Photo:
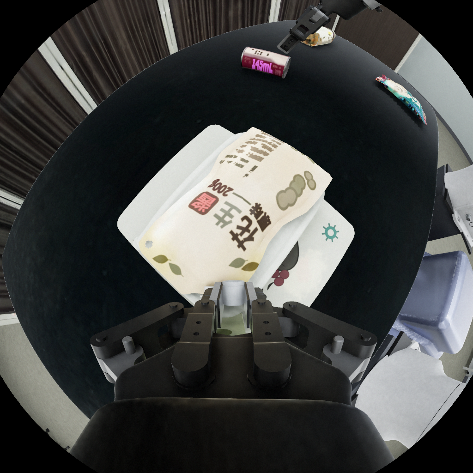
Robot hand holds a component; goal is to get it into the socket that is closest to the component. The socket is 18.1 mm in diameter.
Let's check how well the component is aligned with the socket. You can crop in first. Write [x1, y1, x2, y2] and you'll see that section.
[170, 280, 270, 380]
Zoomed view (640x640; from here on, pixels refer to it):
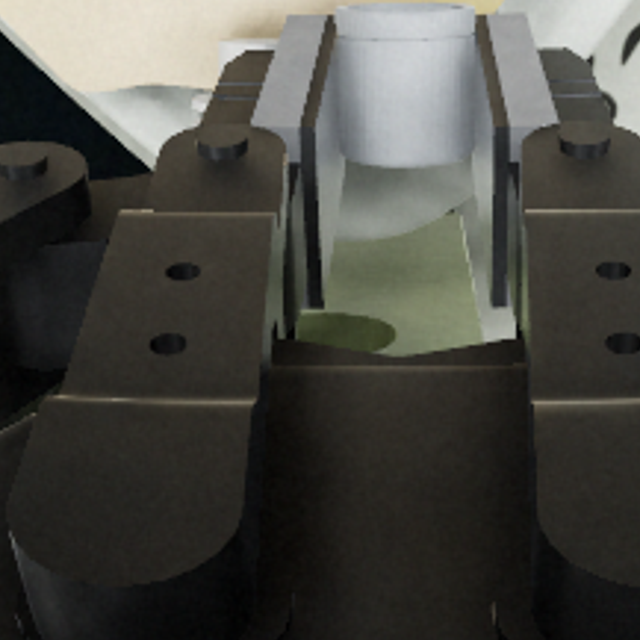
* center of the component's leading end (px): (407, 156)
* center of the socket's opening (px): (324, 334)
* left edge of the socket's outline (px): (250, 333)
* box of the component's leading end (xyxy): [338, 143, 474, 169]
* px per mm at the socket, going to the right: 8.1
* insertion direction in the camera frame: [0.01, 0.98, -0.18]
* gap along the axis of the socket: 22.7 mm
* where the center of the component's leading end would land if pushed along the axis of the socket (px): (409, 325)
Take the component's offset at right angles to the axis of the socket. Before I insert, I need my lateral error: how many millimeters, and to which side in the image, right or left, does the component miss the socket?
10.7 mm, right
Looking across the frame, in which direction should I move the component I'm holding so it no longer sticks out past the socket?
To the left.
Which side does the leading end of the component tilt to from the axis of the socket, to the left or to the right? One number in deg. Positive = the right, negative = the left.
0
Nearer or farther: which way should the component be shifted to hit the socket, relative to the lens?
Nearer
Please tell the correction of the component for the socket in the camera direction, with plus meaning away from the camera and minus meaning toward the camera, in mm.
-3.3 mm
